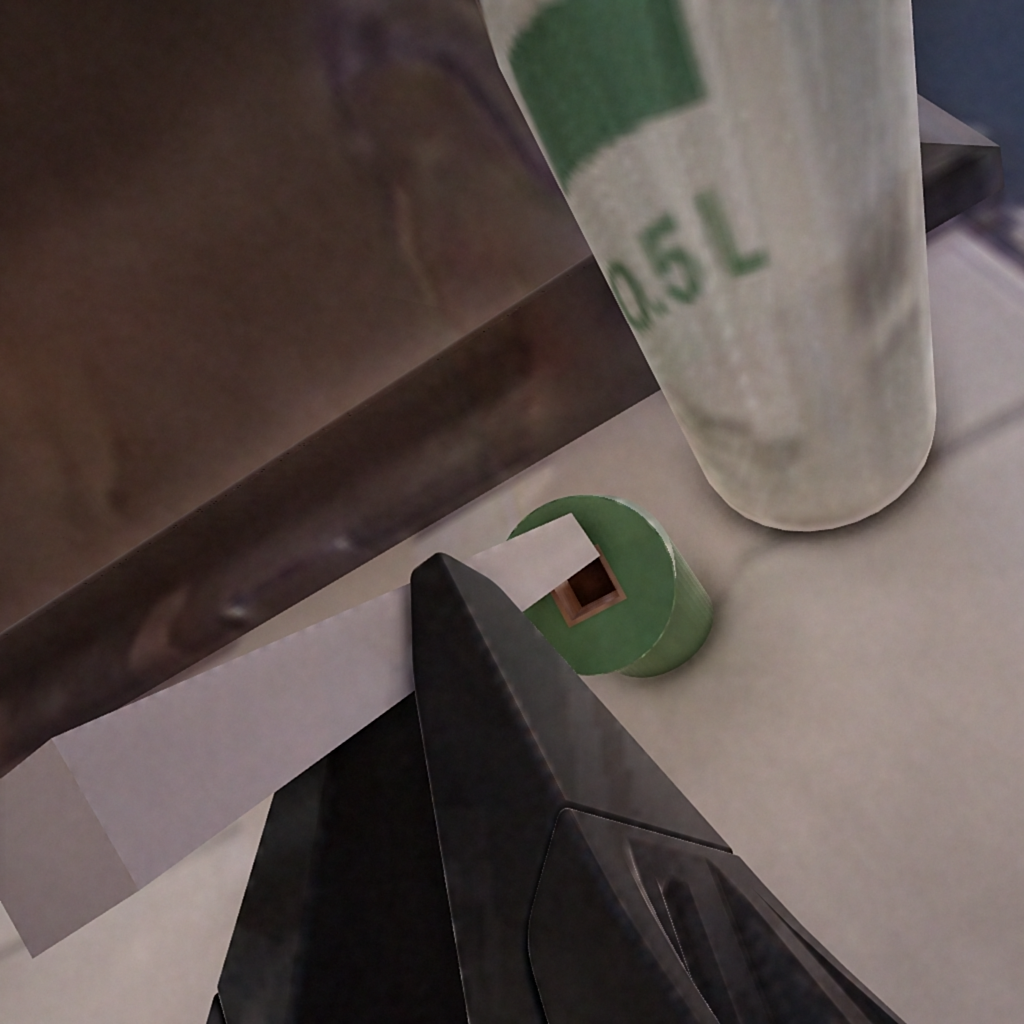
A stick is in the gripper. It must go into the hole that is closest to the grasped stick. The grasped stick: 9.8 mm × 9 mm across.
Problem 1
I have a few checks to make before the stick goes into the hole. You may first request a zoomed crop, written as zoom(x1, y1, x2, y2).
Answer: zoom(430, 420, 670, 660)
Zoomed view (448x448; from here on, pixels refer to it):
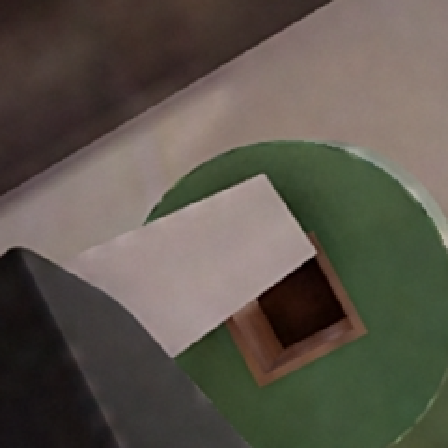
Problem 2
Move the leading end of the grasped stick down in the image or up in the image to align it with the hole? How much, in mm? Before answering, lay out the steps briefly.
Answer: Leading end at (249, 240), hole at (286, 309)
Gap along the axis ≈ 9.1 mm
Pushed straight in, it lands at (261, 234)
Its miss has a component of 75.1 px up in the image
Scale that way ≈ 9.82 px/mm
Offset = 75.1 / 9.82 = 7.6 mm
So: down, 7.6 mm
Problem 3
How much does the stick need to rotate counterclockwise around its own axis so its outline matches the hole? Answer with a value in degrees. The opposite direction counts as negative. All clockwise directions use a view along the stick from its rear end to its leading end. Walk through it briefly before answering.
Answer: Across its leading end, its midline runs from (223, 201) to (276, 279)
Matched to the hole, that would run from (227, 199) to (272, 282)
So it's rolled about 6° counterclockwise
So: -6
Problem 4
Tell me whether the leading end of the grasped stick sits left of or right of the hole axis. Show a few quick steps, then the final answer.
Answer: Leading end at (249, 240), hole at (286, 309)
Gap along the axis ≈ 9.1 mm
Pushed straight in, it lands at (261, 234)
Its miss has a component of 24.4 px left
Scale that way ≈ 9.8 px/mm
Offset = 24.4 / 9.8 = 2.5 mm
So: left
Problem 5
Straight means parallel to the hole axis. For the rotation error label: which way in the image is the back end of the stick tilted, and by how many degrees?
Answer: Left, 8°
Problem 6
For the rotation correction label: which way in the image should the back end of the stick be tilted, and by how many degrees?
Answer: Right, 8°
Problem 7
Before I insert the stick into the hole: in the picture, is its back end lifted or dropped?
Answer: Dropped
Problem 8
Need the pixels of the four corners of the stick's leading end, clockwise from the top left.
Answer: (184, 228), (263, 173), (317, 252), (236, 306)
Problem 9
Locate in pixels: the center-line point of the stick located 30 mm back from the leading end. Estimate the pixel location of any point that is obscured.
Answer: (143, 302)
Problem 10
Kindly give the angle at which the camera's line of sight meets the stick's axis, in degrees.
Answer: 18 degrees
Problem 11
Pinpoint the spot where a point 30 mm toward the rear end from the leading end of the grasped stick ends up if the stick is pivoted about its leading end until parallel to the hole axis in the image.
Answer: (195, 267)
